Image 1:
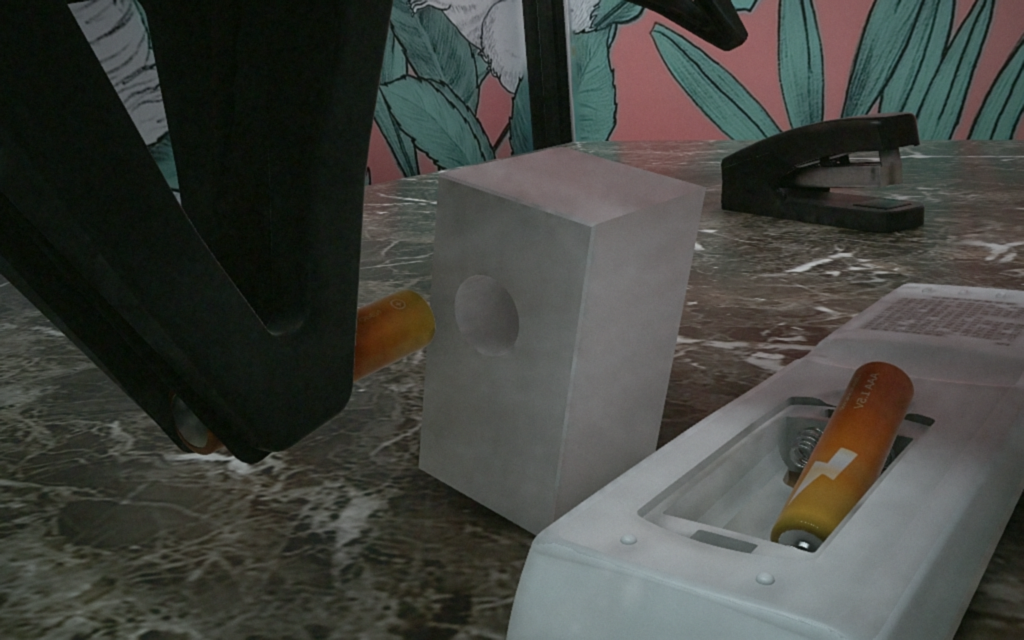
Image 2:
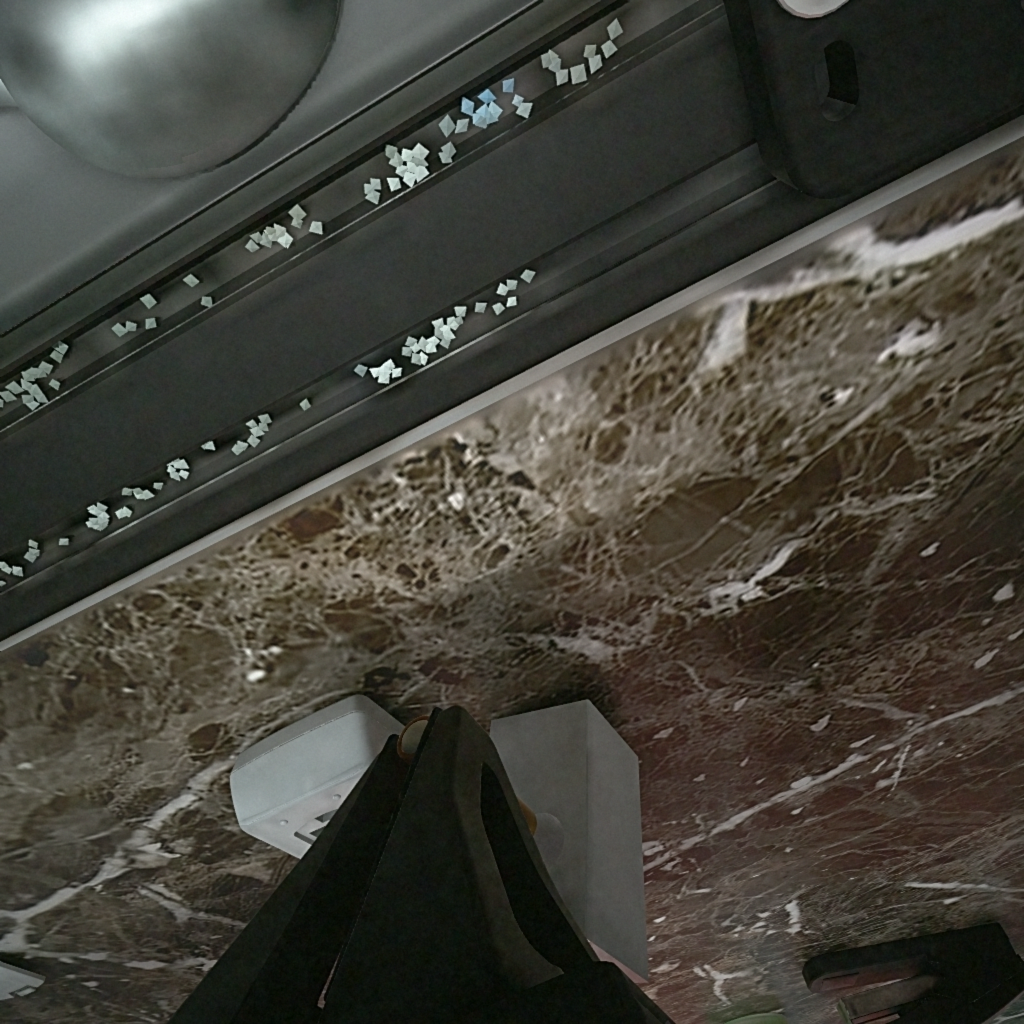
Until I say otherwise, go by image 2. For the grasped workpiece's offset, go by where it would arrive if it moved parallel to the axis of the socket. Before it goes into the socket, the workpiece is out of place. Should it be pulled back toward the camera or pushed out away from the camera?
Pushed out

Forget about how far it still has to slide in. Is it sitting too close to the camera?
Yes

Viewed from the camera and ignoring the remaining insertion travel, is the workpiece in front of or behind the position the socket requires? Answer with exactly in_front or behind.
in_front

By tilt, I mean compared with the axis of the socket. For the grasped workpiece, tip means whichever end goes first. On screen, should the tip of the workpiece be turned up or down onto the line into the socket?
up

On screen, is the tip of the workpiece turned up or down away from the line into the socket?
down

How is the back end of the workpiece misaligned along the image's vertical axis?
Tilted up

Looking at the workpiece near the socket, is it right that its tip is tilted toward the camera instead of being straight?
Yes

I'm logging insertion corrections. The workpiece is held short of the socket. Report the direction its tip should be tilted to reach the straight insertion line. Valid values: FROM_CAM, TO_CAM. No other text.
FROM_CAM

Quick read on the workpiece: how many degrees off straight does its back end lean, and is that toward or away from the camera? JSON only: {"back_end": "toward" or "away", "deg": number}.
{"back_end": "away", "deg": 3}
